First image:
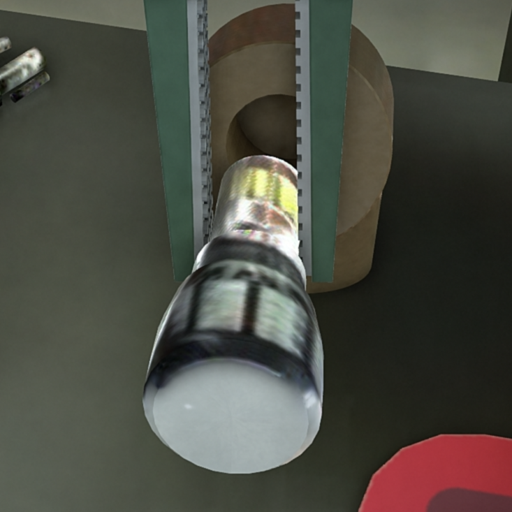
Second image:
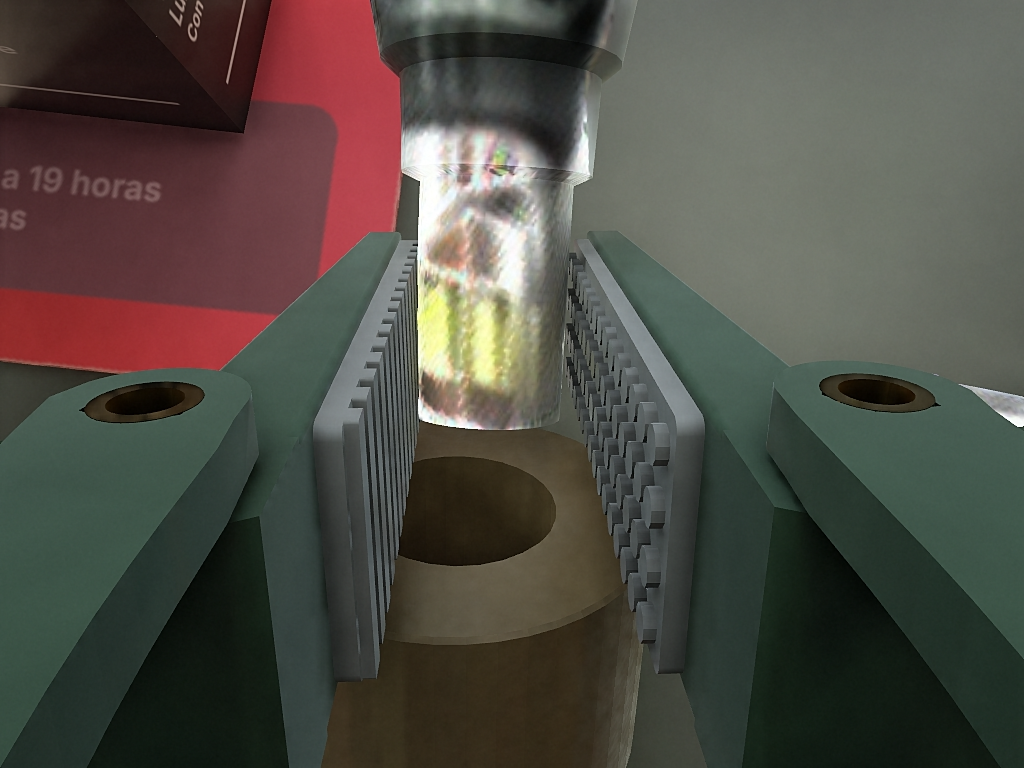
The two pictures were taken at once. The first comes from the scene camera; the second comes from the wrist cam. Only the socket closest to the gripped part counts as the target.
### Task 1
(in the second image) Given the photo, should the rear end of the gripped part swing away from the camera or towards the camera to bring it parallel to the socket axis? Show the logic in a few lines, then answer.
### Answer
If it were straight, the gripped part would be seen about 64° from end-on
It's seen about 80° from end-on
Its rear end leans 80 - 64 = 16° away from the camera, so its leading end points towards the camera
Answer: Towards
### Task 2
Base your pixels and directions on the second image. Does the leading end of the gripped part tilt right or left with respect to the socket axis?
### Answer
Left
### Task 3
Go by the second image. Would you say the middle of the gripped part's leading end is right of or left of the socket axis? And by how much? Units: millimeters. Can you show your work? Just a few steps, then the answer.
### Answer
Leading end at [486, 416], socket at [457, 505]
Gap along the axis ≈ 9.7 mm
Pushed straight in, it lands at [485, 477]
Its miss has a component of 27.3 px right
Scale that way ≈ 7.2 px/mm
Offset = 27.3 / 7.2 = 3.8 mm
Answer: Right, 3.8 mm
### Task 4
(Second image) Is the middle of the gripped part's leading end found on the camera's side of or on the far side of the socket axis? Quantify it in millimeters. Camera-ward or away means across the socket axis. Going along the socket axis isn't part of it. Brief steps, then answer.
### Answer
The second image: leading end at [486, 416], socket at [457, 505]
The first image: leading end at [263, 190], socket at [280, 148]
Let g be the gap along the axis, d the offset away from the second image's camera, and s the offset to the right in the second image
s ≈ 3.8 mm
In the second image it looks 12.1 mm out along the axis: 0.84 g + 0.53 d - 0.01 s = 12.1
In the first image it looks 10.7 mm out along the axis: 0.31 g + 0.93 d + 0.18 s = 10.7
Solving: g = 9.7 mm, d = 7.5 mm
Answer: Far side, 7.5 mm
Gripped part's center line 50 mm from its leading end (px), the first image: [243, 324]
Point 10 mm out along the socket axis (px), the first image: [278, 161]
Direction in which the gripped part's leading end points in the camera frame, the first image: [0.14, -0.58, 0.80]
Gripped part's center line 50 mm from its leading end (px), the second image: [500, 39]
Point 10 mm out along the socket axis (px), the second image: [457, 439]
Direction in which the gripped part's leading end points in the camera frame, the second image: [-0.04, 0.99, 0.13]
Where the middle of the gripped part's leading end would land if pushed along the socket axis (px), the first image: [265, 177]
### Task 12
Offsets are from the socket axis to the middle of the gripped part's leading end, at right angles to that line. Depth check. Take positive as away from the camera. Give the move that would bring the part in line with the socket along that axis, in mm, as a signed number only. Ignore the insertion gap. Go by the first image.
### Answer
-8.1
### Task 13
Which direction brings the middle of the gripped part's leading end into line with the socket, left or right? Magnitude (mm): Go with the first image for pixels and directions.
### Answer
Right, 2.3 mm
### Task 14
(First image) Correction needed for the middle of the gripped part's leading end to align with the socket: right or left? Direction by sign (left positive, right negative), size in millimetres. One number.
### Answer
-2.3
